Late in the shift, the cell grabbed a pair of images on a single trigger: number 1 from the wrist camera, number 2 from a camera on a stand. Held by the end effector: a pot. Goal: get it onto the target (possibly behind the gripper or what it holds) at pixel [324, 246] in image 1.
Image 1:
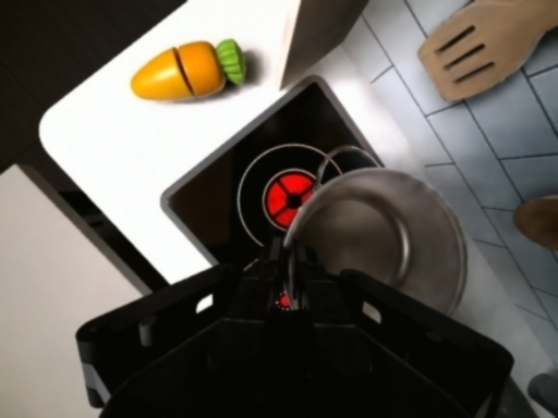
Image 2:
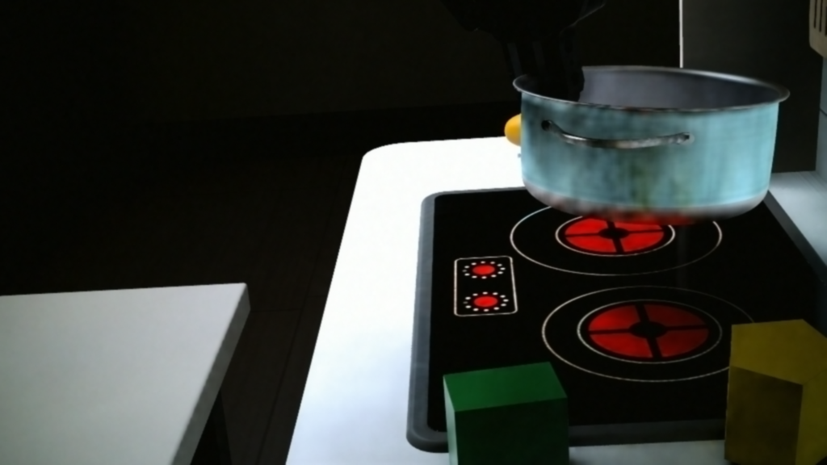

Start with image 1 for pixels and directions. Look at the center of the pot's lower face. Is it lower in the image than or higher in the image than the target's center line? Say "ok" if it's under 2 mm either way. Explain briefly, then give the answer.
Leading end at (346, 250), target at (324, 246)
Gap along the axis ≈ 38.8 mm
Pushed straight on, it lands at (331, 239)
Its miss has a component of 6.9 px toward the top of the picture
Scale that way ≈ 0.97 px/mm
Offset = 6.9 / 0.97 = 7.1 mm
Final answer: Higher
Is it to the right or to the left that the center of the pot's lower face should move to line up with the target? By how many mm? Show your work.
Leading end at (346, 250), target at (324, 246)
Gap along the axis ≈ 38.8 mm
Pushed straight on, it lands at (331, 239)
Its miss has a component of 7.2 px to the right
Scale that way ≈ 0.97 px/mm
Offset = 7.2 / 0.97 = 7.4 mm
Final answer: 7.4 mm left
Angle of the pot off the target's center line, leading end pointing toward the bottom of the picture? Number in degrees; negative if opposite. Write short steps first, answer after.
Leading end at (346, 250)
50 mm back along its center line: (376, 263)
If it were straight, that would be at (376, 273)
The difference has a component of 9.1 px toward the top of the picture
At about 1.52 px/mm, that's 9.1 / 1.52 = 6.0 mm
Its rear end leans asin(6.0 / 50) = 7° that way, so its leading end points toward the bottom of the picture
Final answer: +7
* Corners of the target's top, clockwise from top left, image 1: (163, 201), (315, 79), (460, 285), (332, 389)
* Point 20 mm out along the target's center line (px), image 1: (330, 252)
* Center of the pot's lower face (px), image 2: (641, 198)
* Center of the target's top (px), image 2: (620, 277)
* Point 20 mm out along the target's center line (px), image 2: (619, 238)
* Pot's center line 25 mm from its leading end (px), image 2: (644, 145)
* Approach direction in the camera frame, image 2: [0.07, 0.93, 0.37]
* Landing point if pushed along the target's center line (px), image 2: (641, 275)
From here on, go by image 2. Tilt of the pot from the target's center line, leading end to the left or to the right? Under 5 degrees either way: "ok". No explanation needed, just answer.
ok
